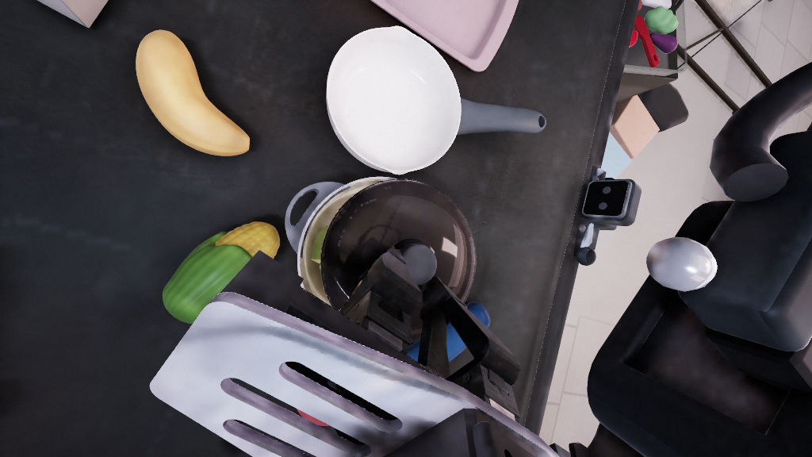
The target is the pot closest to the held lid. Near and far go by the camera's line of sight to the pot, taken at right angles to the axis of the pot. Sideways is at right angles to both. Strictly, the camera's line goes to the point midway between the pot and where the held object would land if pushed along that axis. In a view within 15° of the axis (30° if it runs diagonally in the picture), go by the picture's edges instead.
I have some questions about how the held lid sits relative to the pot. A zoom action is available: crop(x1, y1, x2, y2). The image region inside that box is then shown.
crop(230, 110, 530, 410)
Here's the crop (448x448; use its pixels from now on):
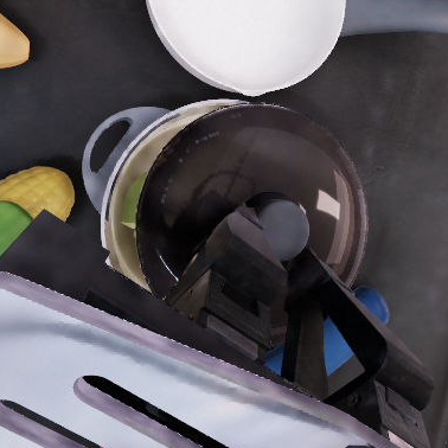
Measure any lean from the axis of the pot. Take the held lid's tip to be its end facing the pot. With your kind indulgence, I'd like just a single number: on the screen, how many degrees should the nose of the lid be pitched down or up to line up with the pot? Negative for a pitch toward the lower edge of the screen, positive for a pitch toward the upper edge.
+1.7°
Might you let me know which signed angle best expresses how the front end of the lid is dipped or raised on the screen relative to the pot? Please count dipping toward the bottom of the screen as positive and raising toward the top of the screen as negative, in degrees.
+1.7°
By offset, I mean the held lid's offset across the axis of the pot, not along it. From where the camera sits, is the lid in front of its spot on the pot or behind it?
behind
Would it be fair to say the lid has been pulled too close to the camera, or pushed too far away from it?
pushed
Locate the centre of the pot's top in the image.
x=230, y=221
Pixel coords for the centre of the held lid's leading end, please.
x=258, y=223
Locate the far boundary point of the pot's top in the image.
x=332, y=257
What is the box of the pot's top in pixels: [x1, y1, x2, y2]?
[100, 99, 338, 344]
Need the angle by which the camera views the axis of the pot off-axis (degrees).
17.3°
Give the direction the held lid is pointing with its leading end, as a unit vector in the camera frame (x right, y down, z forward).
[-0.35, 0.02, 0.94]
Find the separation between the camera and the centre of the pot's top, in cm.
21.9 cm
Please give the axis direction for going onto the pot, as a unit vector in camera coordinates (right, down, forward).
[-0.34, -0.01, 0.94]
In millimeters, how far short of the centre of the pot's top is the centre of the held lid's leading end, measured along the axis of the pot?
4 mm
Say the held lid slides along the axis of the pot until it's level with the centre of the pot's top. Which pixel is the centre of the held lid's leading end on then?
x=256, y=223
